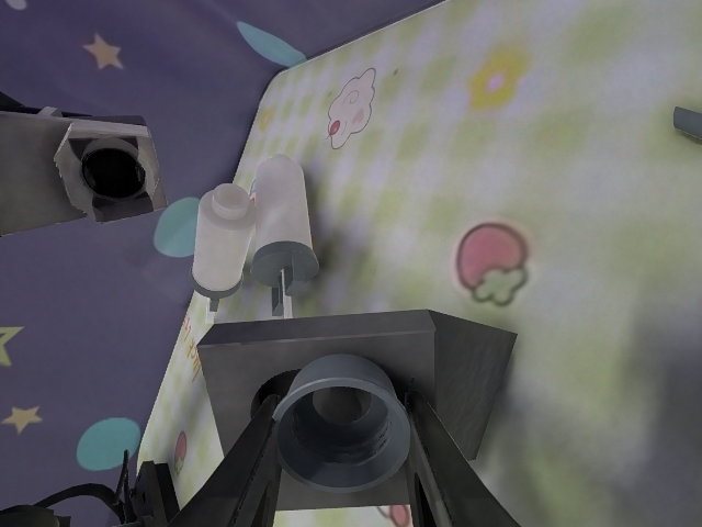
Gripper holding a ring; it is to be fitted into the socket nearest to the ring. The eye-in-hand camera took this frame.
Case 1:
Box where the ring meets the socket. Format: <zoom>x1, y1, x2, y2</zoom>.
<zoom>150, 157, 520, 527</zoom>
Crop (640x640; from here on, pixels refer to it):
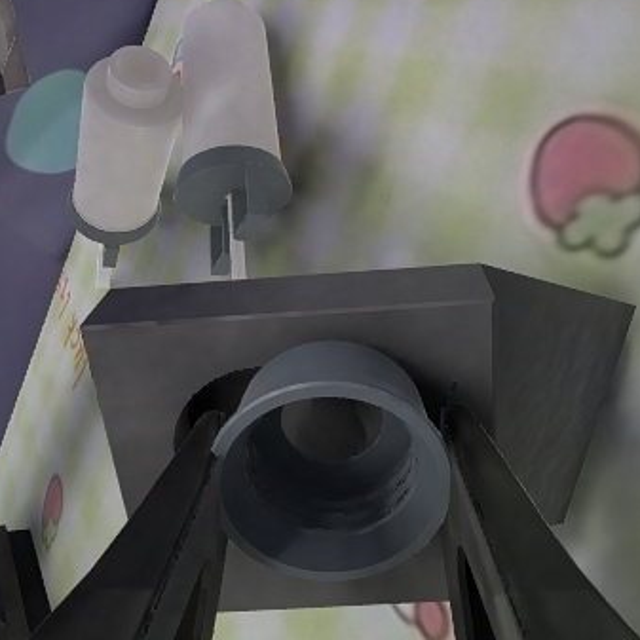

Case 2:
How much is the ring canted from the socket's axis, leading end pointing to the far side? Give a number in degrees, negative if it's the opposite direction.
0

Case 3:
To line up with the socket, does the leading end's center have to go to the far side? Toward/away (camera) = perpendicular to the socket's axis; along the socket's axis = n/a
yes

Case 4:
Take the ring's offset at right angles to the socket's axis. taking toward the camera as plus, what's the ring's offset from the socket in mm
+9 mm

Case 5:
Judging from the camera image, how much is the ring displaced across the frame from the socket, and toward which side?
10 mm toward the right

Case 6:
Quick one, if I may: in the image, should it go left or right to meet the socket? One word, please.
left

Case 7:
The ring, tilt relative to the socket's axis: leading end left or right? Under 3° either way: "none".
none
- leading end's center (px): (332, 417)
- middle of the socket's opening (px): (271, 450)
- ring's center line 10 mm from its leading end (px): (330, 462)
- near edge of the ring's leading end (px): (343, 338)
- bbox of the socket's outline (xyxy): [174, 366, 368, 526]
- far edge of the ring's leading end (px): (322, 490)
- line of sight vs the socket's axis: 43°
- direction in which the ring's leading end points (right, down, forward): [0.00, -0.30, 0.95]
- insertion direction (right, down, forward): [0.01, -0.31, 0.95]
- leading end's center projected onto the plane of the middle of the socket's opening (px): (332, 412)
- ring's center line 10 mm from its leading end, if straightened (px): (329, 462)
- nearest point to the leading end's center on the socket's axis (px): (270, 456)
